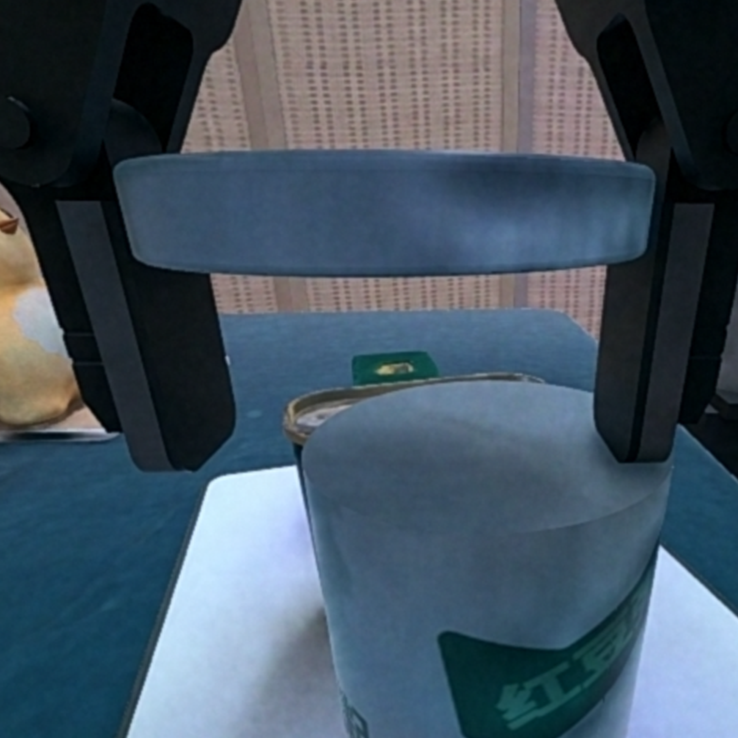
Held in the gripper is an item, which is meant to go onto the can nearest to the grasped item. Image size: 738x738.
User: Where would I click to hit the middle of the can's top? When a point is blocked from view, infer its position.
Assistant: (486, 433)

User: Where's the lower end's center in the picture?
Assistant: (404, 249)

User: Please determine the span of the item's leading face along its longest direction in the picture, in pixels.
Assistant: 511

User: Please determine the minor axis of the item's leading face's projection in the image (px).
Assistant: 42

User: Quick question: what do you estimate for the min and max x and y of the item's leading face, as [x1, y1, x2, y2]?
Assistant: [134, 236, 645, 279]

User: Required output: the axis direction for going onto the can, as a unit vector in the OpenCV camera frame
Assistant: [0.01, 0.91, 0.41]

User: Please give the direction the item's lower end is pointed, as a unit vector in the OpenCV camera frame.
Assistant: [0.00, 0.91, 0.42]

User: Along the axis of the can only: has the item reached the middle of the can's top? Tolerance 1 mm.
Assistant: No

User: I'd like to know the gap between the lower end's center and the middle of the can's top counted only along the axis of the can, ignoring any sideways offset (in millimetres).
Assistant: 32.2

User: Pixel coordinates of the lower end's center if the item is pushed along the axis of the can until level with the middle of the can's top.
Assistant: (418, 453)

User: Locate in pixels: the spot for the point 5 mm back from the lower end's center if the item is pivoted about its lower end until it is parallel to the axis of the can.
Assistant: (402, 211)

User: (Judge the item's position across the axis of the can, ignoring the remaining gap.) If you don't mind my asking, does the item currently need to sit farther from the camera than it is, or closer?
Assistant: farther

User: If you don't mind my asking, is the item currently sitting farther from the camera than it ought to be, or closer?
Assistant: closer

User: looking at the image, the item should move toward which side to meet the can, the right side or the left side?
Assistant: the right side
